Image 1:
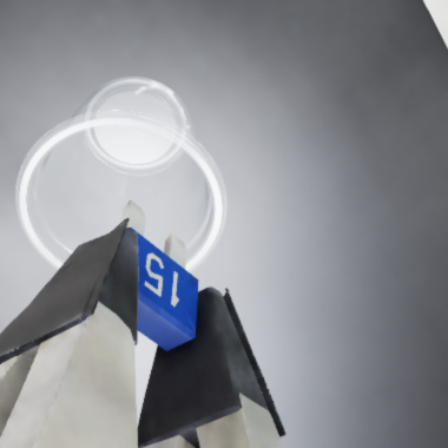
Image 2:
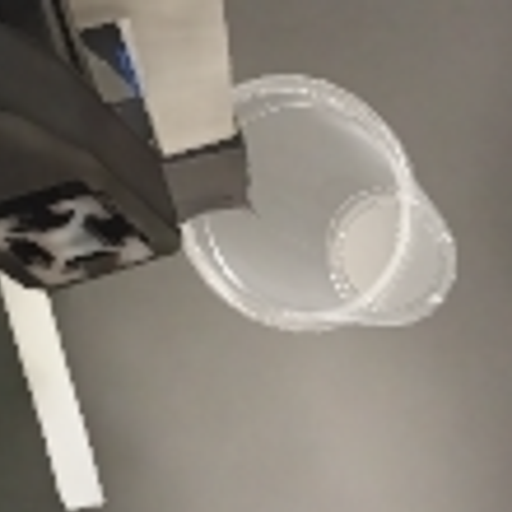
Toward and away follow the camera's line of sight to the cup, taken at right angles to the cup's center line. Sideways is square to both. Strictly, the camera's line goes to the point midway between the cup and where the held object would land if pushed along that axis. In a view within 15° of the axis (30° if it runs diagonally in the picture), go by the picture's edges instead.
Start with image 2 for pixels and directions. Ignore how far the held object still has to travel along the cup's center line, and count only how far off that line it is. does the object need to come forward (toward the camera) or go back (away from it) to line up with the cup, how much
forward, 7.7 mm
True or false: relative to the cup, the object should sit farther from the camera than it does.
False
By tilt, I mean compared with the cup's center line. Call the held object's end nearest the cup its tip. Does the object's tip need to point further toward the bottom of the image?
No
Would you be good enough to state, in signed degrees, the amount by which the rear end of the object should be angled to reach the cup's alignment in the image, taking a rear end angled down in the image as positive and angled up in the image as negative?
+13°
